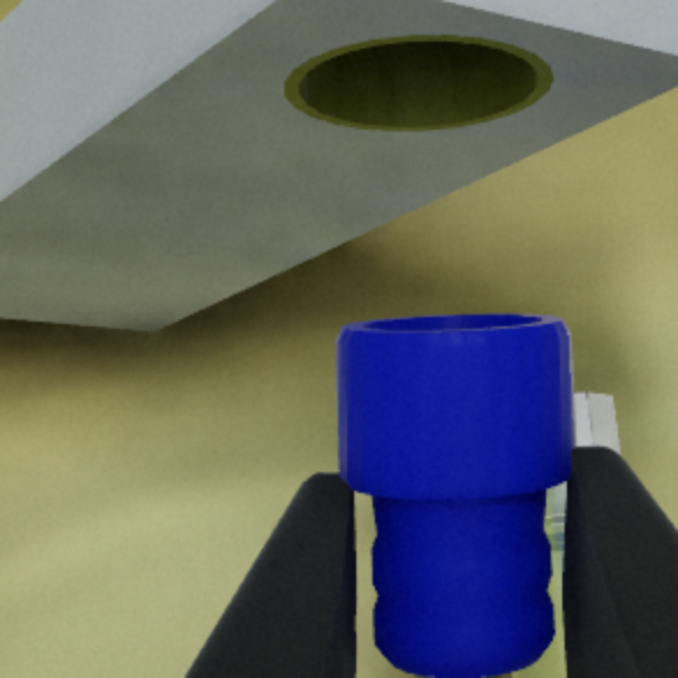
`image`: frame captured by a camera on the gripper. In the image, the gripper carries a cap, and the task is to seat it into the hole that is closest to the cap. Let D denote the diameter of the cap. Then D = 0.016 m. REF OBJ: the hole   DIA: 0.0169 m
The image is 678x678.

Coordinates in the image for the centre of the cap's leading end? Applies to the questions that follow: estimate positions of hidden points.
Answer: (452, 322)

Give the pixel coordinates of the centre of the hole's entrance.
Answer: (418, 86)

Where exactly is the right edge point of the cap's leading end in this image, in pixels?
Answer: (570, 318)

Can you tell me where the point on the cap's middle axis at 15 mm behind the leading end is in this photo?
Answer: (461, 553)

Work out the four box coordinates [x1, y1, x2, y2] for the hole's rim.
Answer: [299, 41, 539, 126]

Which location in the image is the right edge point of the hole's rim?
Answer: (538, 81)

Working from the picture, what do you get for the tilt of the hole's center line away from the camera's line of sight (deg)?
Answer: 69 deg

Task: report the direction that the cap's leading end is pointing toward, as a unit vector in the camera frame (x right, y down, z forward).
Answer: [-0.04, -0.99, 0.17]

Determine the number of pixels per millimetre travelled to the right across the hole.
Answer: 14.1

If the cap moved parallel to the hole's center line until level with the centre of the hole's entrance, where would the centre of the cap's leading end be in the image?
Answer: (440, 101)

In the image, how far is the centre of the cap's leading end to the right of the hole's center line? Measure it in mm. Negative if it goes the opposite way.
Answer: 1.5

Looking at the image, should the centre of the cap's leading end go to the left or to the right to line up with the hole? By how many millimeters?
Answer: left, 1.5 mm

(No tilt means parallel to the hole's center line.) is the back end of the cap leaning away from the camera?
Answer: yes

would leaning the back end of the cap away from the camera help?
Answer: no

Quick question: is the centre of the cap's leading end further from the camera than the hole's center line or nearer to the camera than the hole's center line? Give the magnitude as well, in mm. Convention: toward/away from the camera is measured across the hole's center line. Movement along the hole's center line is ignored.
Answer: further, 3.1 mm
